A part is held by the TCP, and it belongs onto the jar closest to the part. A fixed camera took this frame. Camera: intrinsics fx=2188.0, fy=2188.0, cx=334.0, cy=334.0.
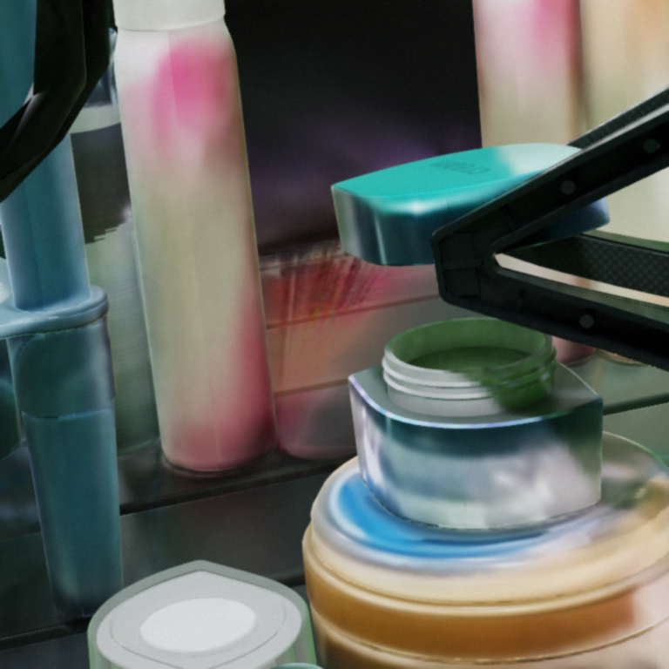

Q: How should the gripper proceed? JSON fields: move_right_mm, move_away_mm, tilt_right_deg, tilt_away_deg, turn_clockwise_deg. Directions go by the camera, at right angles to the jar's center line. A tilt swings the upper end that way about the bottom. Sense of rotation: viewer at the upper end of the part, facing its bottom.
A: {"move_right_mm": -2.3, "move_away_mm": 4.3, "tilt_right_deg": 6, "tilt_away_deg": -7, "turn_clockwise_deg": 0}
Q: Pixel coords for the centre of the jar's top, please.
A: [468, 344]
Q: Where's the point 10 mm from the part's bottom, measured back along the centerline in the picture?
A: [463, 190]
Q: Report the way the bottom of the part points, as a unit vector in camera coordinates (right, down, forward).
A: [0.19, 0.96, 0.20]
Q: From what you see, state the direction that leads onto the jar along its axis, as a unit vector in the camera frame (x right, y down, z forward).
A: [0.08, 0.94, 0.32]
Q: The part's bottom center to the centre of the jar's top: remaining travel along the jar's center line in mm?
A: 24.6 mm
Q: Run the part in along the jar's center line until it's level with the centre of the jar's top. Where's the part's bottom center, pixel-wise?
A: [479, 350]
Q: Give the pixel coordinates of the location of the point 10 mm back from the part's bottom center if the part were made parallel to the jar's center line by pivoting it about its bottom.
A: [469, 190]
